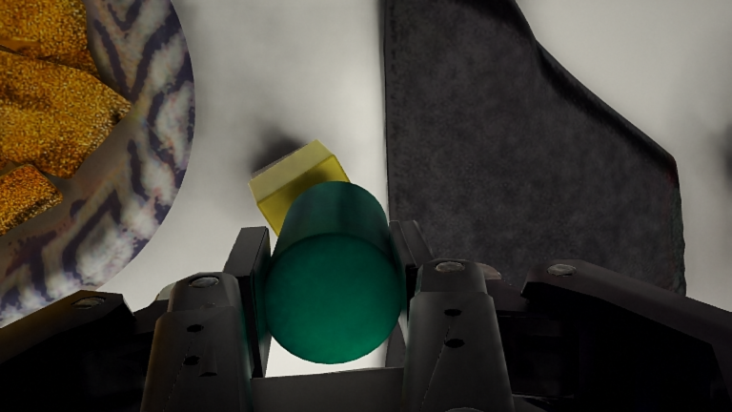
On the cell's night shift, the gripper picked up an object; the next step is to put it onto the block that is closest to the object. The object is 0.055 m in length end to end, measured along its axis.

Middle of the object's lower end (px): [335, 230]
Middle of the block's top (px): [317, 215]
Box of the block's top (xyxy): [255, 153, 376, 275]
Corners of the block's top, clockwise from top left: [255, 202], [335, 153], [376, 227], [301, 275]
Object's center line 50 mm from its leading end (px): [335, 296]
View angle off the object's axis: 17°
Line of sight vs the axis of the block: 20°
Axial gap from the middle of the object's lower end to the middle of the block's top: 23 mm
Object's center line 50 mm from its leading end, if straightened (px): [391, 295]
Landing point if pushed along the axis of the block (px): [318, 210]
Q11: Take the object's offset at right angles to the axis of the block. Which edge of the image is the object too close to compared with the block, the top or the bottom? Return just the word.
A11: top
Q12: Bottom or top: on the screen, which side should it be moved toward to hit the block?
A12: bottom
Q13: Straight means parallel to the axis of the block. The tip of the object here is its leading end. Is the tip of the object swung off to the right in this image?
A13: Yes.
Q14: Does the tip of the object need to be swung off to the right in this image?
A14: No.
